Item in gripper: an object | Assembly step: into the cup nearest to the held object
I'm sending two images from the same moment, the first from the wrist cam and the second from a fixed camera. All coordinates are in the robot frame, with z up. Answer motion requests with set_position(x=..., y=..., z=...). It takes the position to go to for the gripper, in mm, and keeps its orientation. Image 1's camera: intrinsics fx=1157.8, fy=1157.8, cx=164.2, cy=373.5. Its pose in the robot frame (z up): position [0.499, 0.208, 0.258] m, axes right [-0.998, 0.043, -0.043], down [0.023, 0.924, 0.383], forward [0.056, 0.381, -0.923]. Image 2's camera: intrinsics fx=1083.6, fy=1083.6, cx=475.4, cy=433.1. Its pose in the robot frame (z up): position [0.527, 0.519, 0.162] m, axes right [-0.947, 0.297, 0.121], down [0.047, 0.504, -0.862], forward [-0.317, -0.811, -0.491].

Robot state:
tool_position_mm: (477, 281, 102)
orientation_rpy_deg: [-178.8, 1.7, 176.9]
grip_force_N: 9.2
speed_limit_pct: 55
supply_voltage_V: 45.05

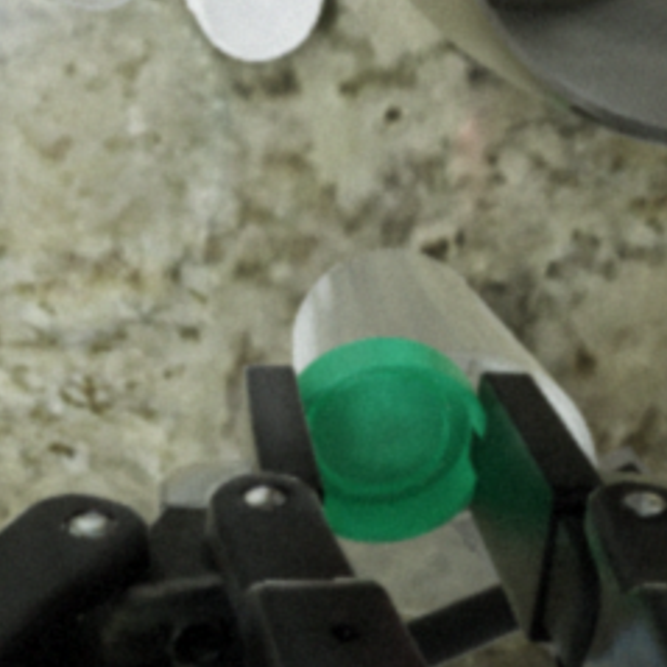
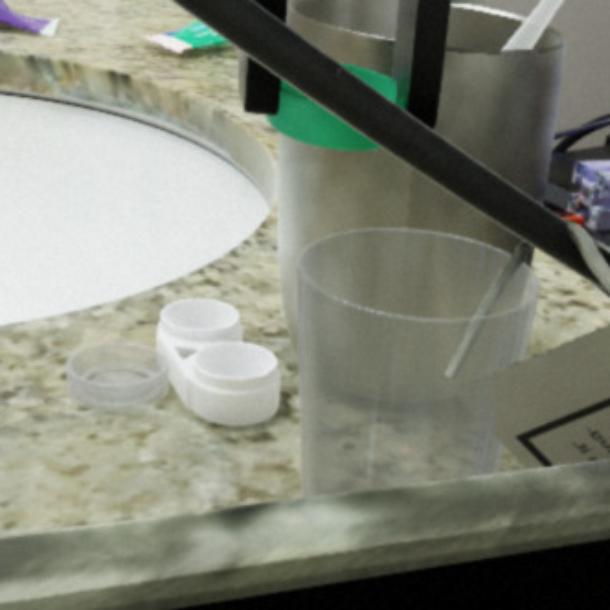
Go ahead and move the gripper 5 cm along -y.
set_position(x=477, y=231, z=102)
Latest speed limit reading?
55%
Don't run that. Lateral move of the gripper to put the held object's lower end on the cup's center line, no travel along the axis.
set_position(x=462, y=305, z=102)
